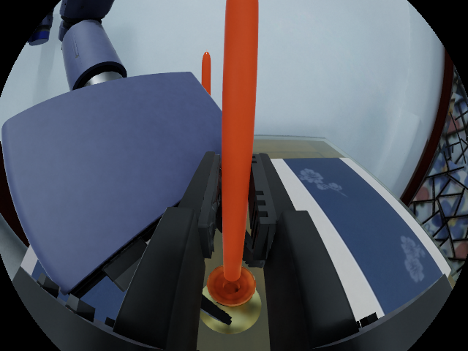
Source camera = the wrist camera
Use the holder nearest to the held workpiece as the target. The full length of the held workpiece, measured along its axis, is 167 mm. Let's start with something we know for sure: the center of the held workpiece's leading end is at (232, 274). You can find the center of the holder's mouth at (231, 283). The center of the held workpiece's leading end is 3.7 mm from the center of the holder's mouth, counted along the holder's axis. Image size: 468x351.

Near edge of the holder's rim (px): (229, 303)
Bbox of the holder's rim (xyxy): [209, 265, 253, 303]
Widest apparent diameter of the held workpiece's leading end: 16 px
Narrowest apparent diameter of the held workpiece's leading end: 14 px
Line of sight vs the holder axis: 20.3 degrees
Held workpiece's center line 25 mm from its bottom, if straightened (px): (233, 258)
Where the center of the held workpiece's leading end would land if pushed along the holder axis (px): (231, 276)
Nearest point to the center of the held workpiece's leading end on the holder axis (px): (231, 282)

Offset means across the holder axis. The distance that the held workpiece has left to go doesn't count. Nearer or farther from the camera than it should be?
farther

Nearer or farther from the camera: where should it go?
nearer

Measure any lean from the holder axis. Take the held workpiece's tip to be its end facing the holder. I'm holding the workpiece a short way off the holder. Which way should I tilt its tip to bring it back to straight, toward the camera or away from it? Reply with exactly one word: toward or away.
away
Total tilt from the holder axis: 3.7 degrees
